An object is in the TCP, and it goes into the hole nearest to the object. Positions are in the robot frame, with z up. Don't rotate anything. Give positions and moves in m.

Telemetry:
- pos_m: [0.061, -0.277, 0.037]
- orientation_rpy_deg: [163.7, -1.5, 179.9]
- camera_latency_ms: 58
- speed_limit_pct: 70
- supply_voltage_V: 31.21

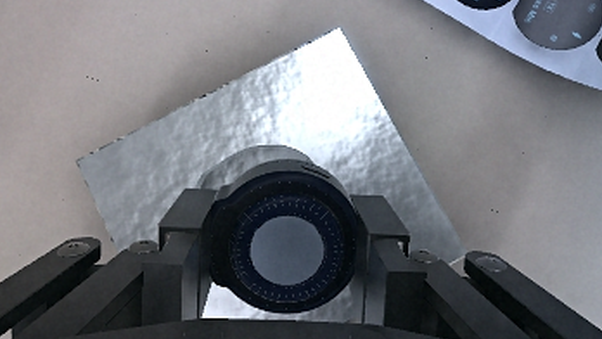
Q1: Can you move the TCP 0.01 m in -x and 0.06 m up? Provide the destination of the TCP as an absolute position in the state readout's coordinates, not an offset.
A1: [0.051, -0.277, 0.097]
